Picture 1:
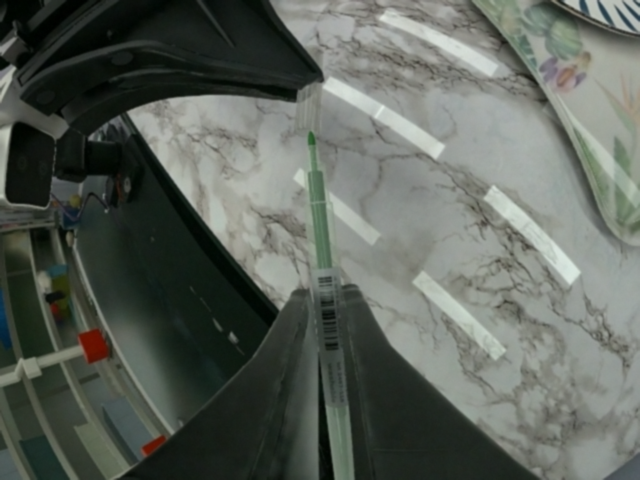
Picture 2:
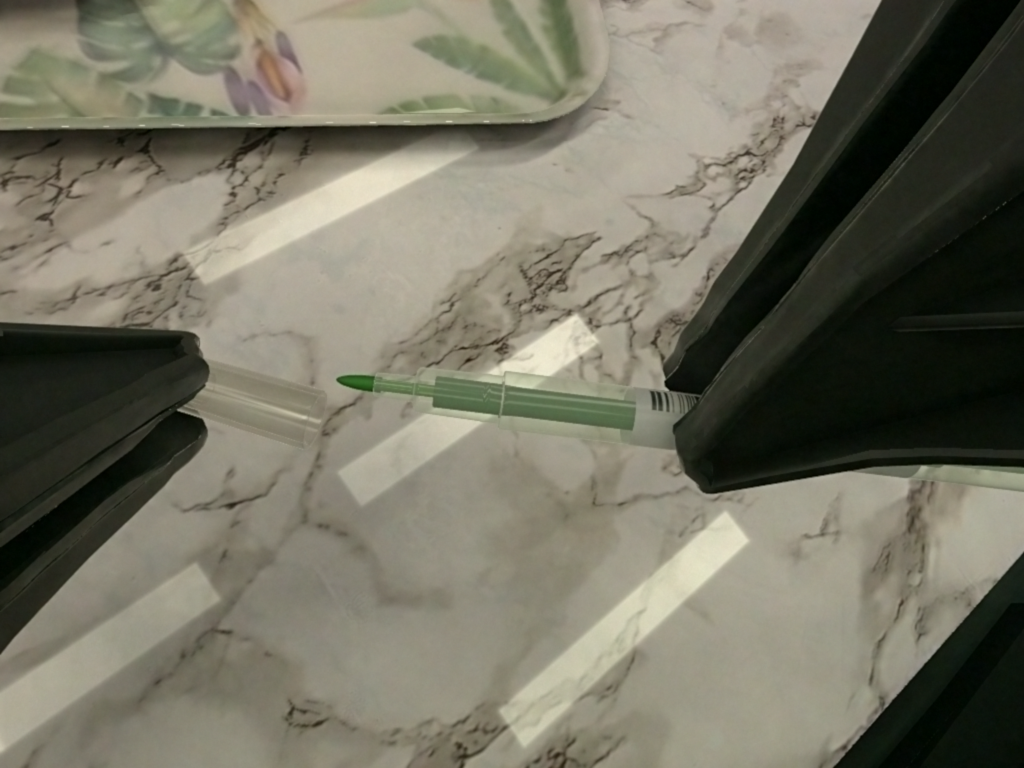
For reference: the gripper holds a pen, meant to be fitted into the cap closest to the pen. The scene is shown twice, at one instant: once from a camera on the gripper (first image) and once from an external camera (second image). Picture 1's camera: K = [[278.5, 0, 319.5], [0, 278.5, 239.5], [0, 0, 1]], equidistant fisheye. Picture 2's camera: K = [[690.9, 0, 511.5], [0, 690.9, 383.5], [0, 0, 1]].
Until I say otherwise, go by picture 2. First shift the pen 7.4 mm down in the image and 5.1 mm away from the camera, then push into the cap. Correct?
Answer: Not yet. Swing the pen's rear end 10 deg down in the image and 3 deg towards the camera, pivoting on its leading end. Then make that move, and slide it straight in.
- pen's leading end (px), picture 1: (310, 130)
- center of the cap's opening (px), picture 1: (306, 132)
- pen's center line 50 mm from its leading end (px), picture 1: (325, 272)
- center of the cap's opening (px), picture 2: (315, 420)
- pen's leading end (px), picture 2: (335, 379)
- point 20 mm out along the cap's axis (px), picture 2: (429, 453)
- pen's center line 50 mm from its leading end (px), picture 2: (637, 416)
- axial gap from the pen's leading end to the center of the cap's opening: 2.4 mm
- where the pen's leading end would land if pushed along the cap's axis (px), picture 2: (321, 375)
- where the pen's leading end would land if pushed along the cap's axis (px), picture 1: (310, 124)
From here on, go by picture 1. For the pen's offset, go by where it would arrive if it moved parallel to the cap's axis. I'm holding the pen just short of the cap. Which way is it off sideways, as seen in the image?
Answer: Right.
